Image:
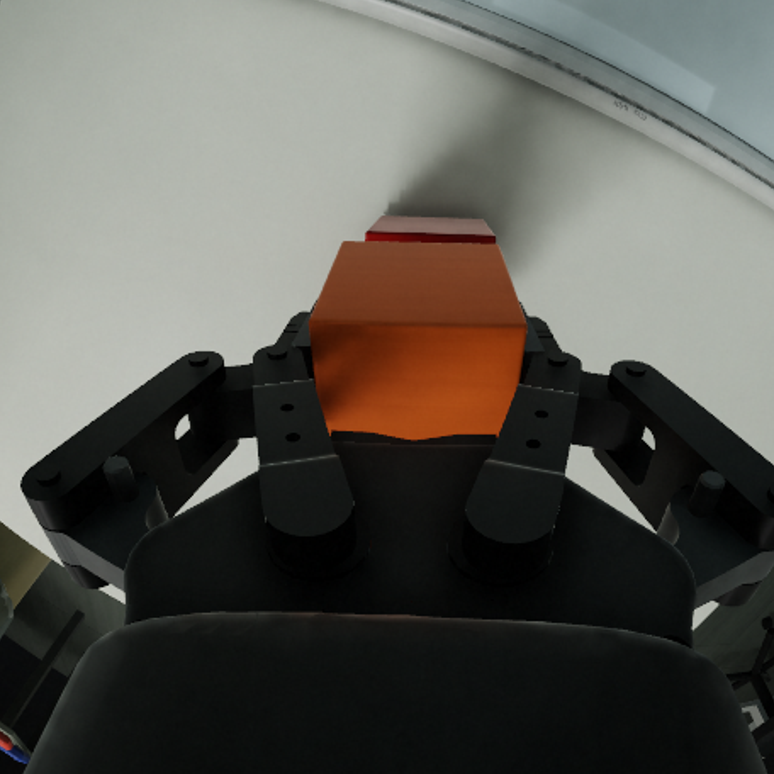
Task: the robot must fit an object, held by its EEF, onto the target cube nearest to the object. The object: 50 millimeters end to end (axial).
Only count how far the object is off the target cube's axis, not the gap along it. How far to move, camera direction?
3 mm away from the camera.
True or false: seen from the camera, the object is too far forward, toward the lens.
True
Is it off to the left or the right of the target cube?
left
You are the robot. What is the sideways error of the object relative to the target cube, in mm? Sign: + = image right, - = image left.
-3 mm
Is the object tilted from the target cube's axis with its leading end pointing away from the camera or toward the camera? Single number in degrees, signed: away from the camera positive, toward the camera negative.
-11
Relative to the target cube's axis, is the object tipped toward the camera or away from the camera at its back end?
away
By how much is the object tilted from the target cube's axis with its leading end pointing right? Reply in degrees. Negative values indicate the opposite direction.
-2
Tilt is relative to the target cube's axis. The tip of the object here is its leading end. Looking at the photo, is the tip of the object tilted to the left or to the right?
To the left.
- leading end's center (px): (419, 310)
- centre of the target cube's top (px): (428, 297)
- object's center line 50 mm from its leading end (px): (416, 409)
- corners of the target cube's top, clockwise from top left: (364, 231), (496, 236), (488, 357), (364, 353)
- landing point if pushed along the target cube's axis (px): (421, 289)
